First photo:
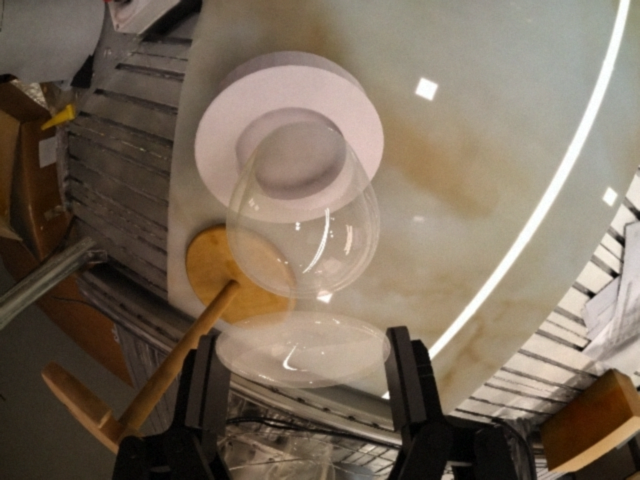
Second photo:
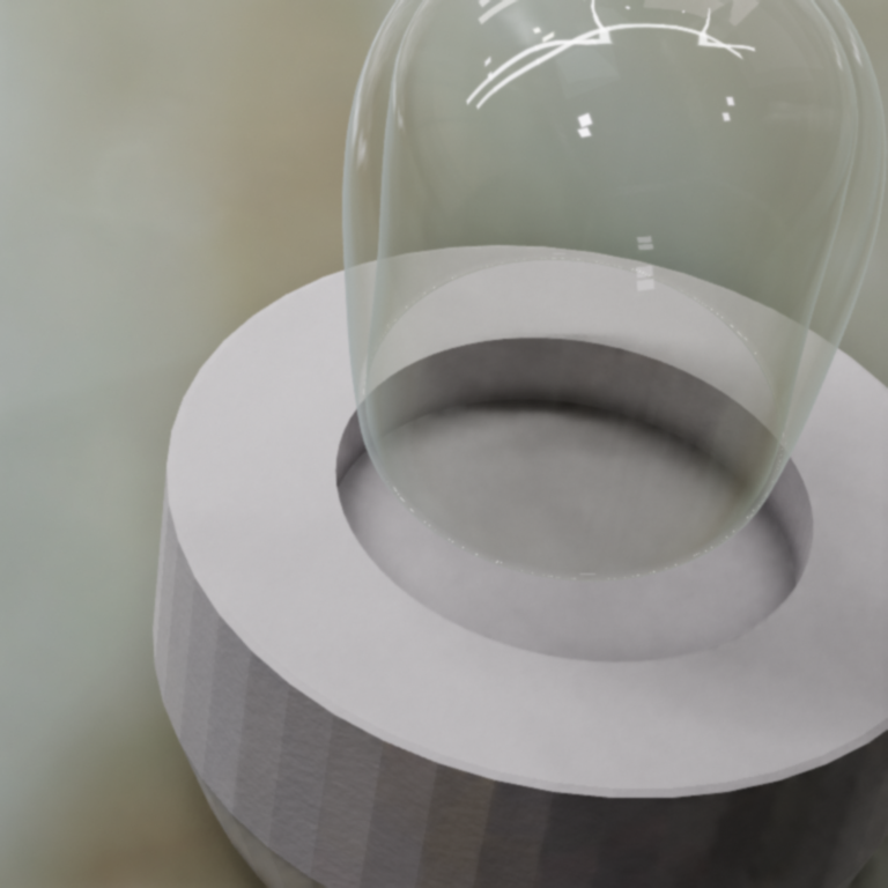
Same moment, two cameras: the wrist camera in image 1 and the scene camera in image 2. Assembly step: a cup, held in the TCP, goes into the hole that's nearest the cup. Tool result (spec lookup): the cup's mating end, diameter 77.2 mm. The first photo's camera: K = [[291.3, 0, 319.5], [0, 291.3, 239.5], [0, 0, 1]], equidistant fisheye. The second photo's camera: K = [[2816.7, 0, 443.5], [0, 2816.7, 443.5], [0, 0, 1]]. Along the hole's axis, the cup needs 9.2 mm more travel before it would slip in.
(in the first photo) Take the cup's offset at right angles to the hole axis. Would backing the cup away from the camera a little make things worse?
Yes

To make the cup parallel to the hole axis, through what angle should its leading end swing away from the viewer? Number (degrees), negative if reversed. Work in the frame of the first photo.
-8.1

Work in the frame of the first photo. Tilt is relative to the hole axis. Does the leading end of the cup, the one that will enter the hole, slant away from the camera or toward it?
away

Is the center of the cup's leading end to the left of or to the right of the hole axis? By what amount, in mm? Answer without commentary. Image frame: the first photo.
8.3 mm right

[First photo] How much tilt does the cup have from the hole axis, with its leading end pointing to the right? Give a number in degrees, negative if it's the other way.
5.3

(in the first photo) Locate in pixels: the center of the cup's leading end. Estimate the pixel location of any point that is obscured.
(303,169)

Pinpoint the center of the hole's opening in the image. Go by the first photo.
(290,158)

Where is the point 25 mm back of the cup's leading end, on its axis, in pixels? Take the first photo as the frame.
(303,188)

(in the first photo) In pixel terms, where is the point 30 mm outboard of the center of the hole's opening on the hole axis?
(293,184)

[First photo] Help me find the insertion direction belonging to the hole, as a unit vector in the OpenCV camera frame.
[-0.14, -0.77, 0.62]

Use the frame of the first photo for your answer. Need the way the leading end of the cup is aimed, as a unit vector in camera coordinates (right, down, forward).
[-0.04, -0.69, 0.73]

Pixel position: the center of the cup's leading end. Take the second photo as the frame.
(571,412)

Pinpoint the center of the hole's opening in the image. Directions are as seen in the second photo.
(575,489)

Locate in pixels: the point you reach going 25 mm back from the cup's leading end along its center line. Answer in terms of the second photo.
(588,312)

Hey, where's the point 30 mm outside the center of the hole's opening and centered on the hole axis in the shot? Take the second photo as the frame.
(604,352)

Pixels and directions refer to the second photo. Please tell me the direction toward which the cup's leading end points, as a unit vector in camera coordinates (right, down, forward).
[-0.07, 0.64, 0.76]

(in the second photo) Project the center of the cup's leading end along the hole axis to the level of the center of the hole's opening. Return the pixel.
(563,452)

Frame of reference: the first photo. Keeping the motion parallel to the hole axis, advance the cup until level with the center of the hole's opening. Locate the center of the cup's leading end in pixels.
(302,161)
